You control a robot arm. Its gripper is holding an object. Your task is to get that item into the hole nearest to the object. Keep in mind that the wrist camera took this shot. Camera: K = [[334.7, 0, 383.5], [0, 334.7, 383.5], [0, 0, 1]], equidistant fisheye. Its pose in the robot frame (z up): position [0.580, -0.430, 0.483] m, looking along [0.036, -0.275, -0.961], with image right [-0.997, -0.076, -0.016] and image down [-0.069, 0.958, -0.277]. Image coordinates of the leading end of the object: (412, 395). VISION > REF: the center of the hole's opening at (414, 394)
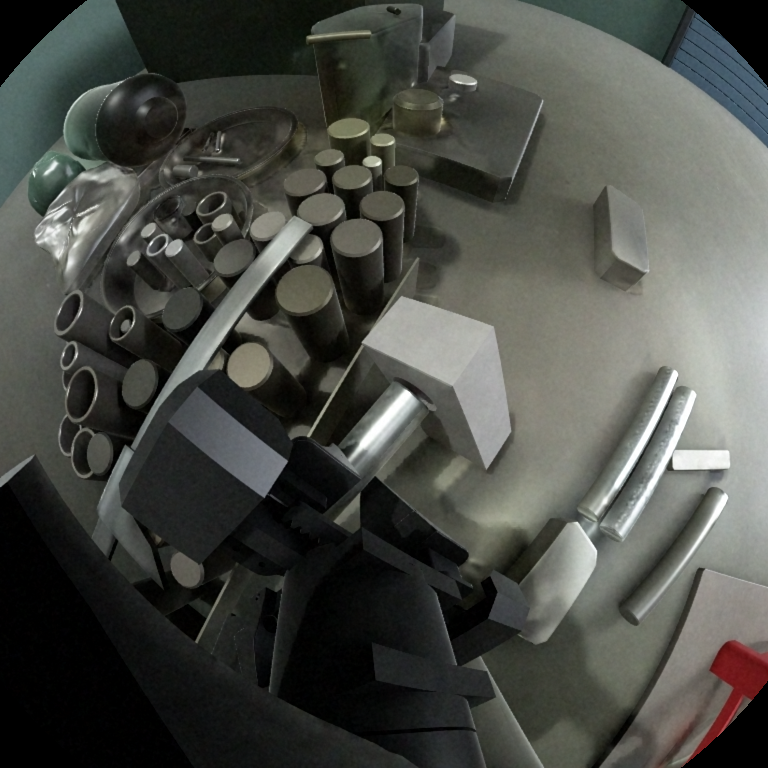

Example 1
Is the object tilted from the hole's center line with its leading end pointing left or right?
Right

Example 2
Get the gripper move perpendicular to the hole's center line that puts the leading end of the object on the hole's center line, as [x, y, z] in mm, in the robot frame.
[-0.2, 0.1, -3.5]

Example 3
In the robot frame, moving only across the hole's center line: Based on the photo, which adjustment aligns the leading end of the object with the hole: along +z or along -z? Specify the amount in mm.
Can't tell exactly from this view: probably between 5 mm -z and 5 mm +z. A closer look or another angle would help.

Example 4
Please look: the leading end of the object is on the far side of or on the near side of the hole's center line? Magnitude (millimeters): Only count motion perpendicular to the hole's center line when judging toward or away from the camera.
Hard to tell from this view: somewhere between 5 mm to the near side and 6 mm to the far side. I'd look again from closer, or from another side.

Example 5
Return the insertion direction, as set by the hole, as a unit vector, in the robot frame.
[-0.54, -0.84, 0.00]

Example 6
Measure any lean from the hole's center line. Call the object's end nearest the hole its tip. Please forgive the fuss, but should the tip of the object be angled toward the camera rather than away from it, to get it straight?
No

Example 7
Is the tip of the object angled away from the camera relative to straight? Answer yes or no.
no
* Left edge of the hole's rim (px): (393, 378)
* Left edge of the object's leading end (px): (394, 380)
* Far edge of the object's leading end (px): (410, 397)
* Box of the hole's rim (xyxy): [393, 376, 436, 410]
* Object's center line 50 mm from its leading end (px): (357, 459)
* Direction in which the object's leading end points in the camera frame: [0.65, -0.76, 0.08]
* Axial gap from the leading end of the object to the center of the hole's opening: 2 mm
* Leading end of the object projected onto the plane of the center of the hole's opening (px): (414, 392)
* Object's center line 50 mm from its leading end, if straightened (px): (360, 463)
